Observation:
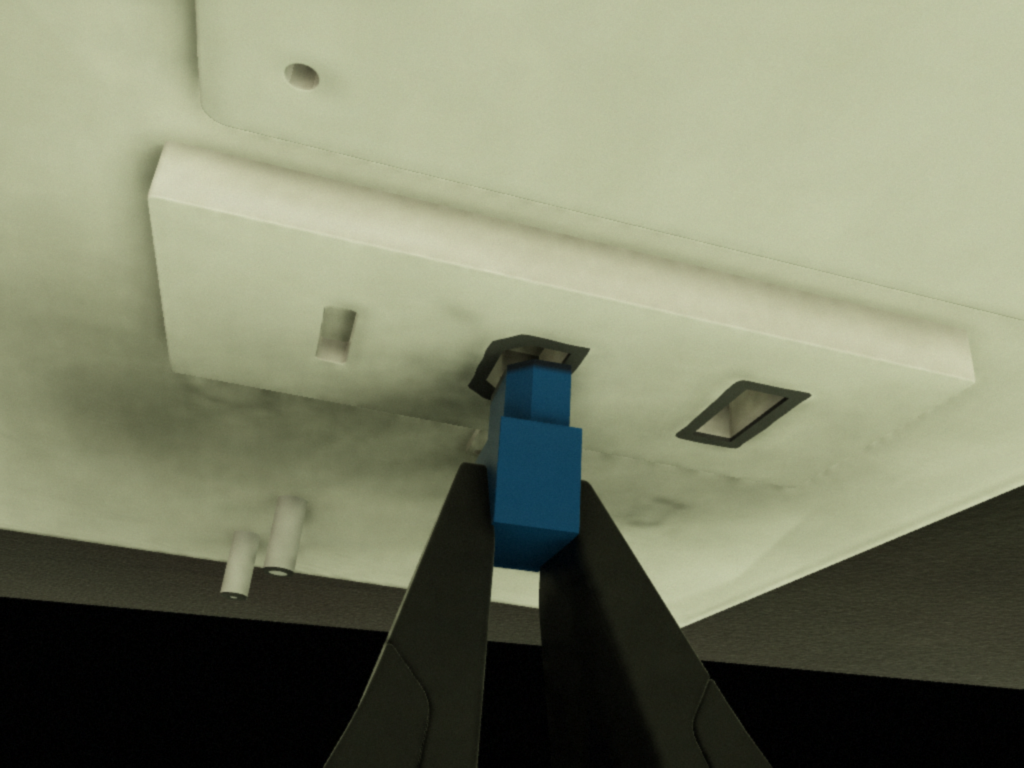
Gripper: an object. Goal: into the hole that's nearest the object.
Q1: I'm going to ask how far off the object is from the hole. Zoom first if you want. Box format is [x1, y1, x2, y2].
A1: [290, 250, 690, 650]
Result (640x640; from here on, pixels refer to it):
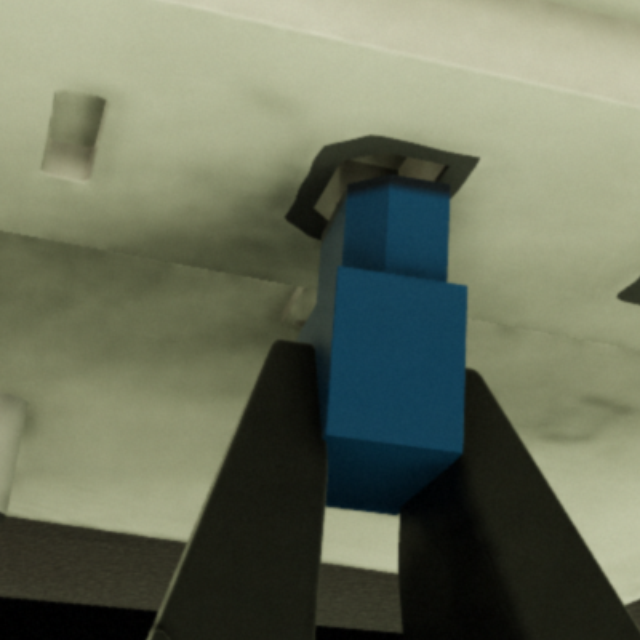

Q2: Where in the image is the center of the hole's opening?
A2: (373, 197)

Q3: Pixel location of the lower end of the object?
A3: (379, 217)

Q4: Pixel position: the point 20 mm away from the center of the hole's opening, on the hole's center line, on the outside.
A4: (356, 392)

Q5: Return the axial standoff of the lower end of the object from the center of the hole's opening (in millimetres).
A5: 3.1 mm

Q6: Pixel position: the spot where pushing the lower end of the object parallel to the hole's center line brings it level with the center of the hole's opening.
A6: (382, 188)

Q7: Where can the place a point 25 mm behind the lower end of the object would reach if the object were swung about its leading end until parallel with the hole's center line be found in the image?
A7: (358, 473)

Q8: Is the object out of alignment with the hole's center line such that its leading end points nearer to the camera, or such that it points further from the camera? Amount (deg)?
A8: 0°

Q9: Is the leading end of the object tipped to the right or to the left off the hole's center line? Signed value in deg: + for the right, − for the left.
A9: -1

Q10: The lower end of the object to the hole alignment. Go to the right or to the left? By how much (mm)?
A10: Left, 0.8 mm

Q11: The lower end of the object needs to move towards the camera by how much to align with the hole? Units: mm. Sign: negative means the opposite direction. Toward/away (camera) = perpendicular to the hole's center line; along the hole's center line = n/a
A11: -2.0

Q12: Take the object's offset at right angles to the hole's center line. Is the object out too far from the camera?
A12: No
